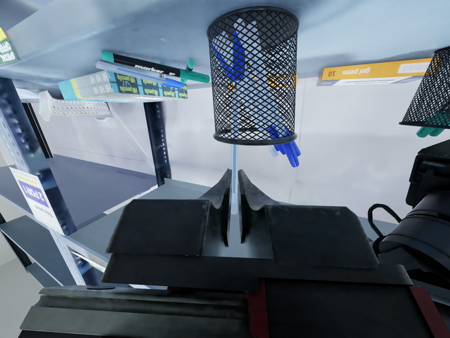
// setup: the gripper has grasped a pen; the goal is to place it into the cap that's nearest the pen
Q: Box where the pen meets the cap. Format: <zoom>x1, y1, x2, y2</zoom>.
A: <zoom>170, 40, 270, 140</zoom>
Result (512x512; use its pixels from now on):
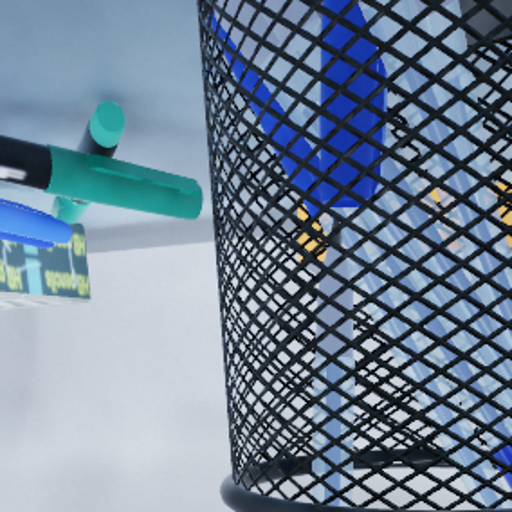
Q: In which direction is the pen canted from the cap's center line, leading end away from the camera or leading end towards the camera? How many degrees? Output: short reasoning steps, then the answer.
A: If it were straight, the pen would be seen about 82° from end-on
It's seen about 70° from end-on
Its back end leans 82 - 70 = 12° towards the camera, so its leading end points away from the camera
=> away, 12°
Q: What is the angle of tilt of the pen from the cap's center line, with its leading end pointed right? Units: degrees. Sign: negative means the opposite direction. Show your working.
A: Leading end at [336, 212]
30 mm back along its center line: [333, 389]
If it were straight, that would be at [335, 391]
The difference has a component of 2.0 px left
At about 5.35 px/mm, that's 2.0 / 5.35 = 0.4 mm
Its back end leans asin(0.4 / 30) = 1° that way, so its leading end points right
=> 1
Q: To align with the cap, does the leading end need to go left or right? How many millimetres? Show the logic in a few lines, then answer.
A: Leading end at [336, 212], cap at [347, 203]
Gap along the axis ≈ 1.4 mm
Pushed straight in, it lands at [336, 203]
Its miss has a component of 10.8 px left
Scale that way ≈ 5.69 px/mm
Offset = 10.8 / 5.69 = 1.9 mm
=> right, 1.9 mm
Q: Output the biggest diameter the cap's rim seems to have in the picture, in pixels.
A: 42 px
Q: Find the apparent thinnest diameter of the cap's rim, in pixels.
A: 7 px
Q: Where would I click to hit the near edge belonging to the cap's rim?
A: [347, 199]
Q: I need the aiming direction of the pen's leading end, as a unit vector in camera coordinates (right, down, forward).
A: [0.00, -0.99, -0.17]
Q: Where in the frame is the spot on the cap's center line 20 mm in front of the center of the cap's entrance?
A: [346, 327]
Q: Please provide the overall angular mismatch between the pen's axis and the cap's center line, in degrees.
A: 12°
